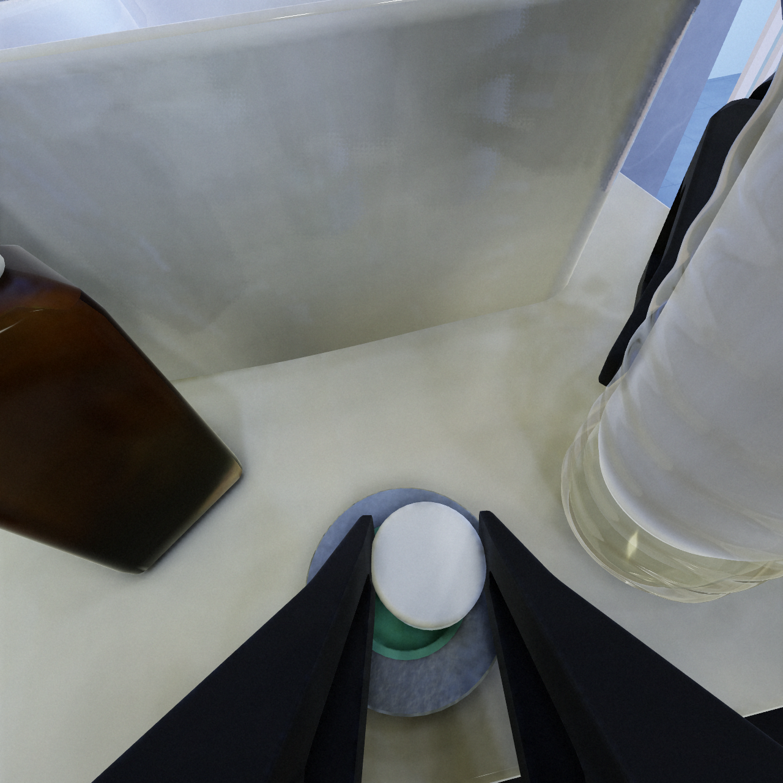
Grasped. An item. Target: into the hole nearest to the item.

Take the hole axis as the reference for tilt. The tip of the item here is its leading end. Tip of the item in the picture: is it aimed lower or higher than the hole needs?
higher

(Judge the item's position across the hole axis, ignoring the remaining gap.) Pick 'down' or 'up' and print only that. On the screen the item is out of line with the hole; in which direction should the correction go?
down
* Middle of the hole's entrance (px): (404, 583)
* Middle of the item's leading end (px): (427, 567)
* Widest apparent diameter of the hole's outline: 124 px
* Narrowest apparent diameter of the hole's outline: 112 px
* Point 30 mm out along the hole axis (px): (394, 554)
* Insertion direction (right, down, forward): [0.10, 0.61, 0.79]

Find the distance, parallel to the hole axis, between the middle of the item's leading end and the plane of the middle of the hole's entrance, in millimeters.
Can't tell exactly when looking along the axis: roughly 0 to 8 mm. A side view would help.
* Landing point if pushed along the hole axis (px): (428, 570)
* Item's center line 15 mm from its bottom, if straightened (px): (426, 553)
